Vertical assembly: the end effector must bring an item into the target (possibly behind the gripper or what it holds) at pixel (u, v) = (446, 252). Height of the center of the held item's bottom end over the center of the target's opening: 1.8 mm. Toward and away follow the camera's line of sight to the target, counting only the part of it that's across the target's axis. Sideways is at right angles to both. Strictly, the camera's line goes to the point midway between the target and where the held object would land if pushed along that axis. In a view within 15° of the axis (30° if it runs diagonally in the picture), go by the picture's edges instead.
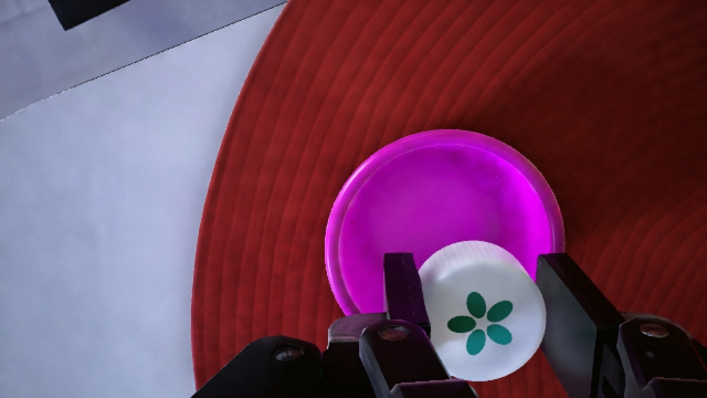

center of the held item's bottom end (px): (469, 297)
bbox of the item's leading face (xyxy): [409, 239, 529, 352]
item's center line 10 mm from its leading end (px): (477, 313)
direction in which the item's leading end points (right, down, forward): [-0.02, -0.23, 0.97]
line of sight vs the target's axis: 19°
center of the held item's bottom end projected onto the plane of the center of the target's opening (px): (468, 294)
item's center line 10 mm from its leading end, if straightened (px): (478, 312)
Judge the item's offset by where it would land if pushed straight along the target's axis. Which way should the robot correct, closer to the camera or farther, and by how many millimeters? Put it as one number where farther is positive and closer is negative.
-12 mm
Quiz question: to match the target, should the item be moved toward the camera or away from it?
Toward it
